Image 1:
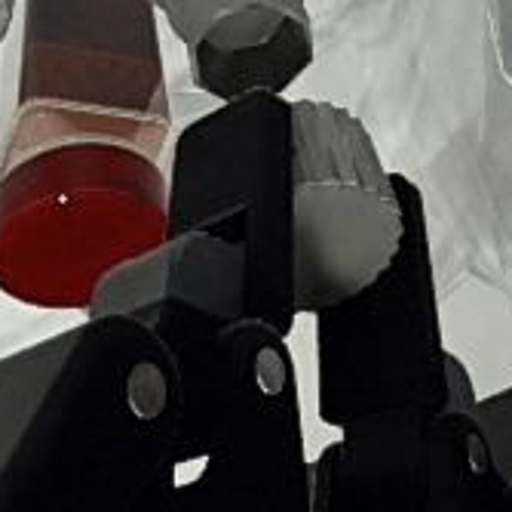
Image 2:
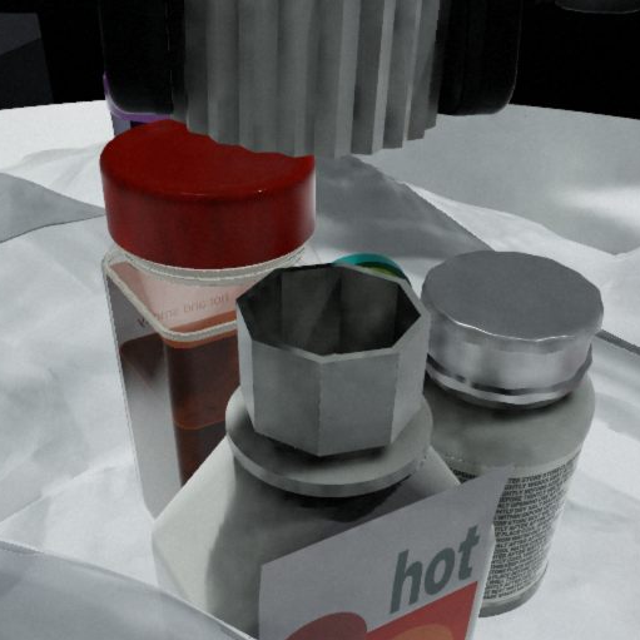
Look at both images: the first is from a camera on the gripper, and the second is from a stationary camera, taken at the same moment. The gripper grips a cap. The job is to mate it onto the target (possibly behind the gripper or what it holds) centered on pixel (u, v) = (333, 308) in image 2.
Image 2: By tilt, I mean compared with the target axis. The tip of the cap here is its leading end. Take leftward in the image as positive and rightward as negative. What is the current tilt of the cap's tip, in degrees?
2°

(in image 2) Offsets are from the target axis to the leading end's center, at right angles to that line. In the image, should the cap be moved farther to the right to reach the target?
Yes

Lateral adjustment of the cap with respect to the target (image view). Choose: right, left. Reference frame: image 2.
Right

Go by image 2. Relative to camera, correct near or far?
Near

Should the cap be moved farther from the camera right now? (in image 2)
No

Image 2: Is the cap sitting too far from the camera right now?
Yes
